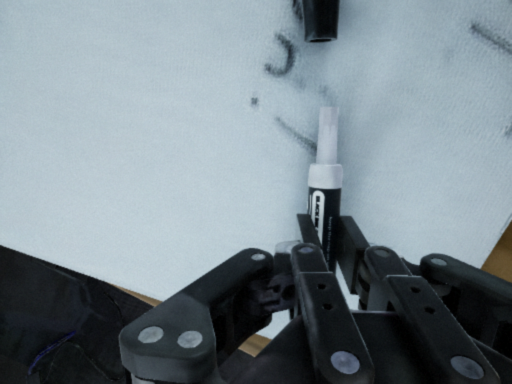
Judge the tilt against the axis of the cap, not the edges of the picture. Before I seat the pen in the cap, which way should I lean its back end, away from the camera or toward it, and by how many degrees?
Away from the camera, by 6 degrees.
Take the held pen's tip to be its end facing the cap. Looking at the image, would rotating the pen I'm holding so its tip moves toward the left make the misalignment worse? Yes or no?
No
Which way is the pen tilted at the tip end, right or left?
Right
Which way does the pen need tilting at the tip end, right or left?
Left
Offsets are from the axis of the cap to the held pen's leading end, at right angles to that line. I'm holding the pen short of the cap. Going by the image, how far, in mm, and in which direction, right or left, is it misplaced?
4.7 mm, right
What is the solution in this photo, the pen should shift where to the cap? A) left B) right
A
